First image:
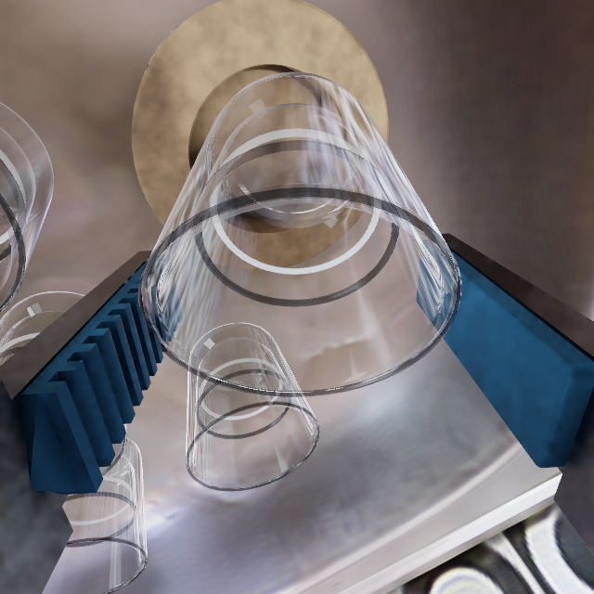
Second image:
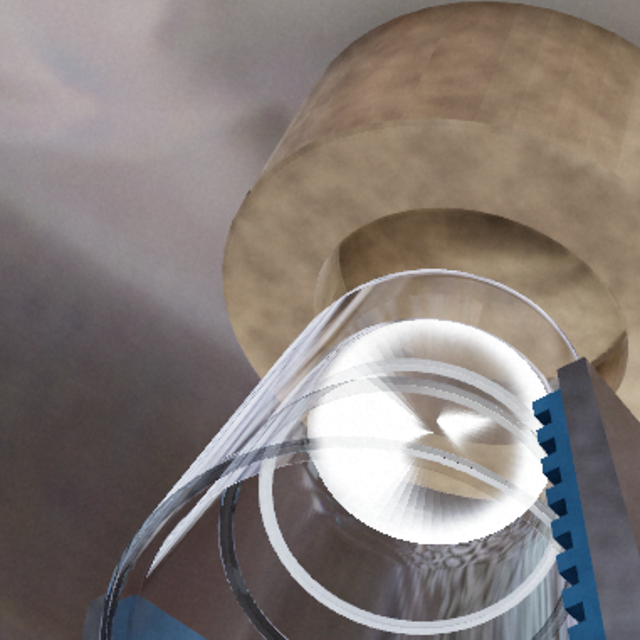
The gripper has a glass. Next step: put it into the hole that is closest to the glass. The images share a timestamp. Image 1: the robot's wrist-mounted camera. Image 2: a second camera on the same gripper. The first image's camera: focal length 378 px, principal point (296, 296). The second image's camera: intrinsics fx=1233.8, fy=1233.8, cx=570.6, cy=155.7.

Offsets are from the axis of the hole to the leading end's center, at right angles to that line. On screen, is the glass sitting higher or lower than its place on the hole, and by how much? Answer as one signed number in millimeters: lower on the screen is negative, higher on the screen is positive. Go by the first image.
+3 mm
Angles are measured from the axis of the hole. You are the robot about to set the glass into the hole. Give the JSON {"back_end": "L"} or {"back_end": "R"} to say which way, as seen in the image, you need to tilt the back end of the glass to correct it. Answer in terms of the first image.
{"back_end": "R"}
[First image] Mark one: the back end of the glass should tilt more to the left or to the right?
right
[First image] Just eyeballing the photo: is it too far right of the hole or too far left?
It's too far right.
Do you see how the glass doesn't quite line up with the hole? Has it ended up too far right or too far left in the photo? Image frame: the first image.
It's ended up too far right.
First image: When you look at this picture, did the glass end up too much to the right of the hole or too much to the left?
right
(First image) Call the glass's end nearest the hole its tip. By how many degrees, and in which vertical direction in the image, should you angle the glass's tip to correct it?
14° down
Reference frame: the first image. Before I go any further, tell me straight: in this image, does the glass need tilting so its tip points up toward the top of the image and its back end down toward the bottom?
No
